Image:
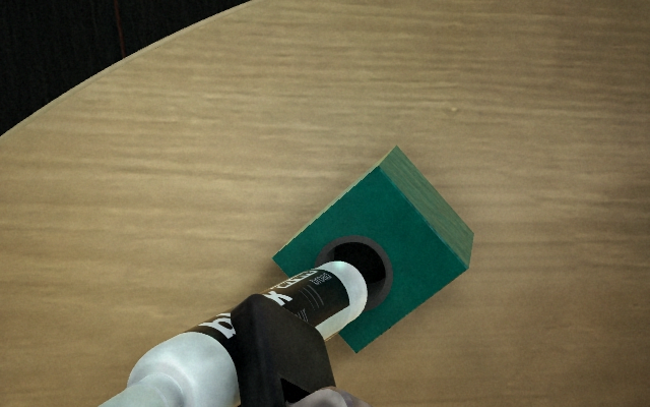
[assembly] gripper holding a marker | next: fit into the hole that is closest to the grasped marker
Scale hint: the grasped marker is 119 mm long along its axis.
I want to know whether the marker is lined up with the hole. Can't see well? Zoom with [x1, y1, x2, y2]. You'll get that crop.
[260, 170, 470, 380]
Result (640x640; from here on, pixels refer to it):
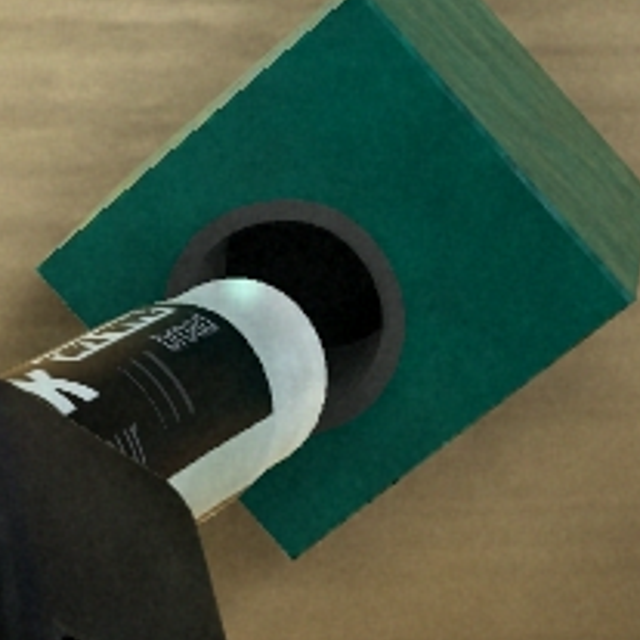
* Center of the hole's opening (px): (279, 316)
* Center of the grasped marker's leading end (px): (233, 371)
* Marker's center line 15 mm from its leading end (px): (180, 404)
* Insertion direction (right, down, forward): [0.24, -0.24, 0.94]
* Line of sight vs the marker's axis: 21 deg
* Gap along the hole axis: 9.8 mm
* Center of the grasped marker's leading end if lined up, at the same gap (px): (258, 351)
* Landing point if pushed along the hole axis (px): (256, 336)
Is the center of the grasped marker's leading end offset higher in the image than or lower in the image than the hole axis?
Lower
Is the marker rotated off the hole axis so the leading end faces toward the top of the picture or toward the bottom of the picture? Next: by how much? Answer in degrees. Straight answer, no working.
9 deg down
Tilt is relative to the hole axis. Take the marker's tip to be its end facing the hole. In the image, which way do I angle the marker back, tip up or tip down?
Tip up
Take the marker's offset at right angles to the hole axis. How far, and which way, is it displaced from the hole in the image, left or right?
2.3 mm left
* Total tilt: 11 deg
